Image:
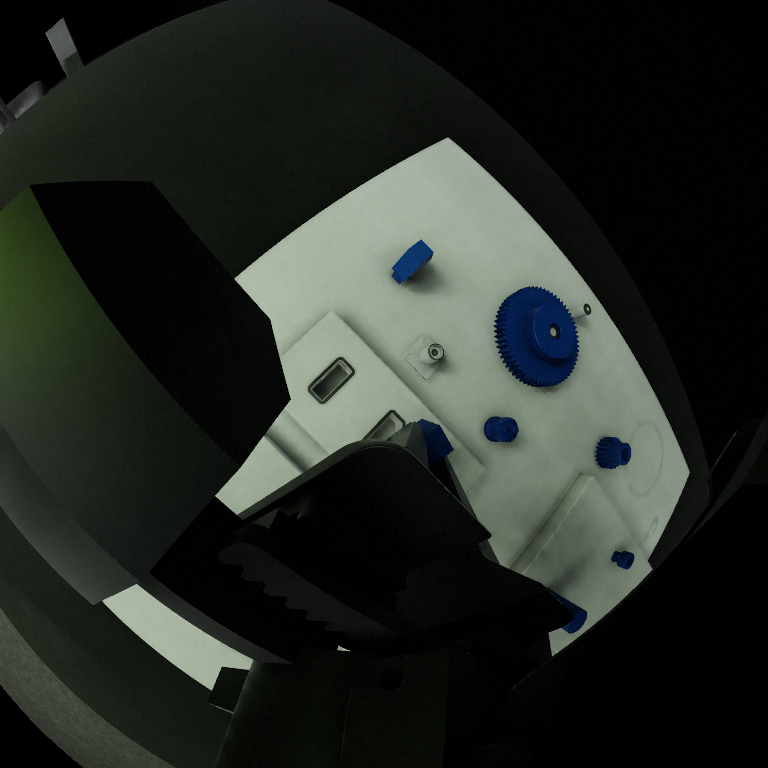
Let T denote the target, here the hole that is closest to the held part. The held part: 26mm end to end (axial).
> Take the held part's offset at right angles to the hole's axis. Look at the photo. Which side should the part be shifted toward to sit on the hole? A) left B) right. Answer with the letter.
A
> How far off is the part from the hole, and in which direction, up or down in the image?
1.3 mm down
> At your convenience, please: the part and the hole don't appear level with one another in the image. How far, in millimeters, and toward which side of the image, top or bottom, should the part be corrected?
Toward the top, 1.3 mm
